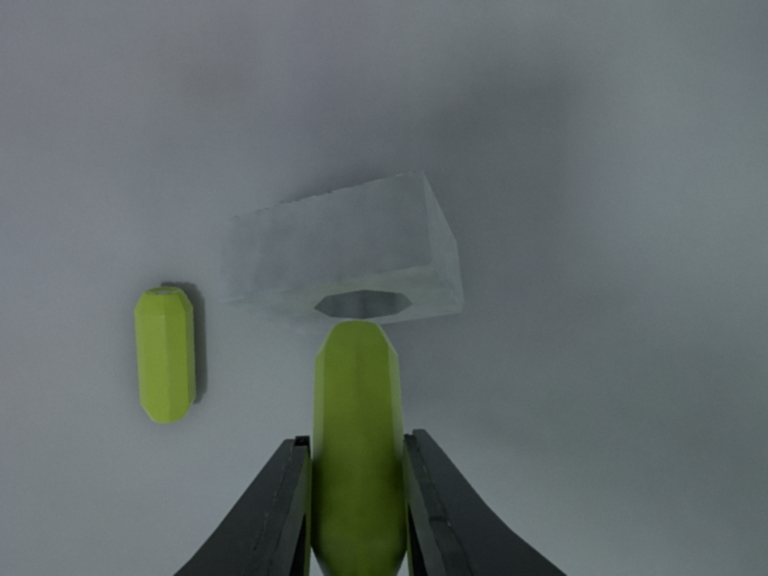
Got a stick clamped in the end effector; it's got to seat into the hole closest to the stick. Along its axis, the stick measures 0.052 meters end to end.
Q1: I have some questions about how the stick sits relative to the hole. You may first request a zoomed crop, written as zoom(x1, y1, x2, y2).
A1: zoom(130, 176, 530, 576)
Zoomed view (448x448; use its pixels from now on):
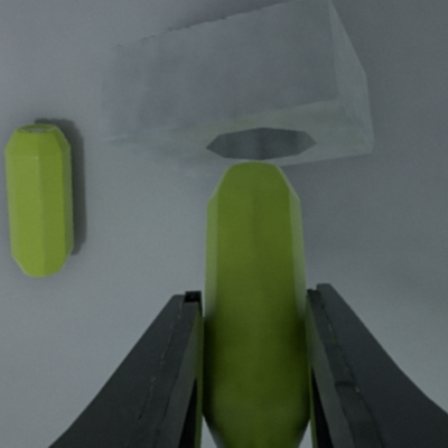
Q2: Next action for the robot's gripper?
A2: Swing the stick's tail end 10.4° away from the viewer, pivoting on its leading end. Shift the stick 2 mm to the right and 2 mm toward the viewer. Then push it straight in.
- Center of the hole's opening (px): (261, 145)
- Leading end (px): (253, 172)
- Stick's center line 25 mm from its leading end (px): (255, 288)
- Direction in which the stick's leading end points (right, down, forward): [-0.05, -0.87, 0.49]
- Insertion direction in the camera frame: [-0.06, -0.94, 0.33]
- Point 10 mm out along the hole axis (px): (263, 189)
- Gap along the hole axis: 6 mm
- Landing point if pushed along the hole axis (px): (252, 148)
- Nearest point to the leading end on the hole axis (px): (263, 170)
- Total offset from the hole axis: 3 mm
